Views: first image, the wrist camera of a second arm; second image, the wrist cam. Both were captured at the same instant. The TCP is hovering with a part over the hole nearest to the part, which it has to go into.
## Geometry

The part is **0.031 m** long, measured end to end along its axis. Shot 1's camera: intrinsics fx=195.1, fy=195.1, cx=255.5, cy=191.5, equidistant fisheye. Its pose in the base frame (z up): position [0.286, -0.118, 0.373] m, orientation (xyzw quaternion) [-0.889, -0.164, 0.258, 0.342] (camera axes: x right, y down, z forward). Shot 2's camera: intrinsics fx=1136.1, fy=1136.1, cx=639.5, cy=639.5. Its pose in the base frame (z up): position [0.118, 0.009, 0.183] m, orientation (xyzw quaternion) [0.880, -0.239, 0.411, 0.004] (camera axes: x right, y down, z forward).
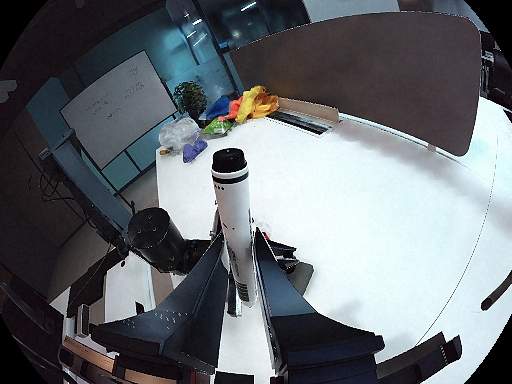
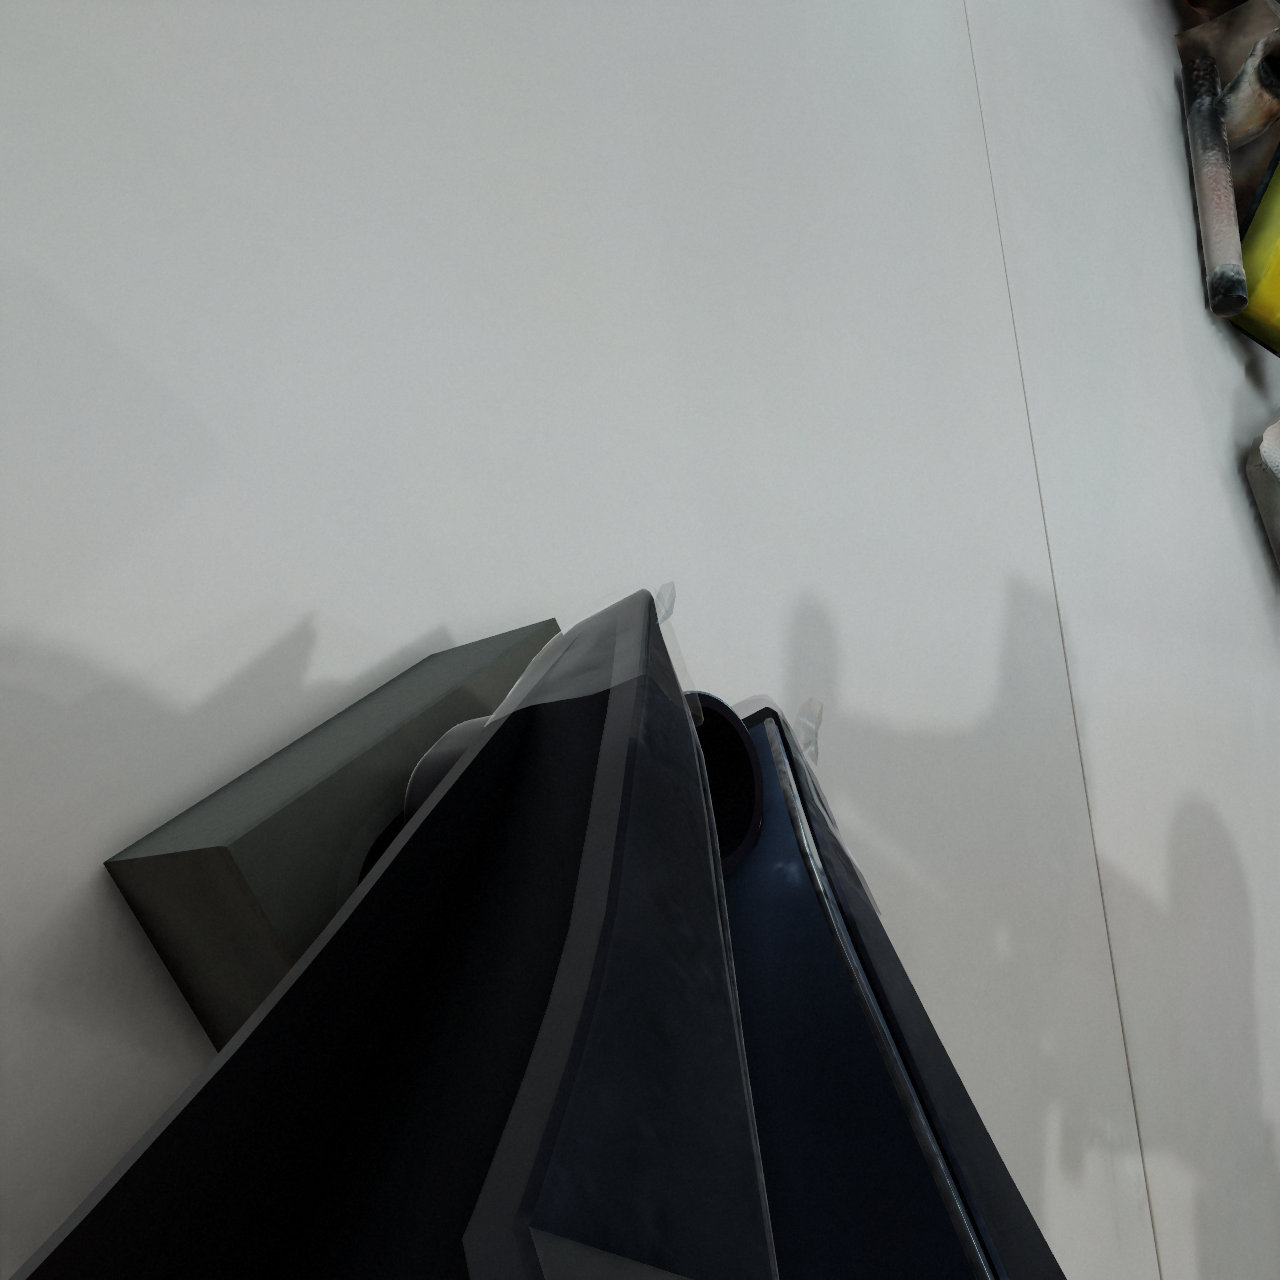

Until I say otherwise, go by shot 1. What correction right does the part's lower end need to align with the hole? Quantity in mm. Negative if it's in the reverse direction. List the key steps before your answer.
Leading end at (292, 263), hole at (289, 268)
Gap along the axis ≈ 6.8 mm
Pushed straight in, it lands at (293, 264)
Its miss has a component of 4.7 px right
Scale that way ≈ 0.63 px/mm
Offset = 4.7 / 0.63 = 7.5 mm
Answer: -7.5
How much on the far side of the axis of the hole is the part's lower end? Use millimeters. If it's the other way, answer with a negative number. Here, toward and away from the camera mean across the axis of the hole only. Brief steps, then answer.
Shot 1: leading end at (292, 263), hole at (289, 268)
Shot 2: leading end at (467, 806), hole at (437, 891)
Let g be the gap along the axis, d the offset away from shot 1's camera, and s the offset to the right in shot 1
s ≈ 7.5 mm
In shot 1 it looks 5.1 mm out along the axis: 0.44 g + 0.9 d - 0.02 s = 5.1
In shot 2 it looks 3.1 mm out along the axis: 0.6 g - 0.79 d + 0.14 s = 3.1
Solving: g = 6.8 mm, d = 2.5 mm
Answer: 2.5
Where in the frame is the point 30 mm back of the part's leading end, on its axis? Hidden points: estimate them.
(288, 254)
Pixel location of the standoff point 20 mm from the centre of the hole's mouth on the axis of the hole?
(287, 263)
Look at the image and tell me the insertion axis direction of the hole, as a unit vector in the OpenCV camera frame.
[0.35, 0.69, 0.63]
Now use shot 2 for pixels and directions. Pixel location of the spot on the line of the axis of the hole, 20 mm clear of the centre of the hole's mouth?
(574, 881)
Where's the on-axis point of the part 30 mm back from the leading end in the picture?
(703, 774)
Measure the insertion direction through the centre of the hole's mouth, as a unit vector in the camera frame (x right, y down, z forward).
[-0.73, 0.19, 0.66]
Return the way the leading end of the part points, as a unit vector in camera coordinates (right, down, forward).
[-0.73, 0.18, 0.66]
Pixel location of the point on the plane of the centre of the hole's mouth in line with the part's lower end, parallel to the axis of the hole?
(425, 812)
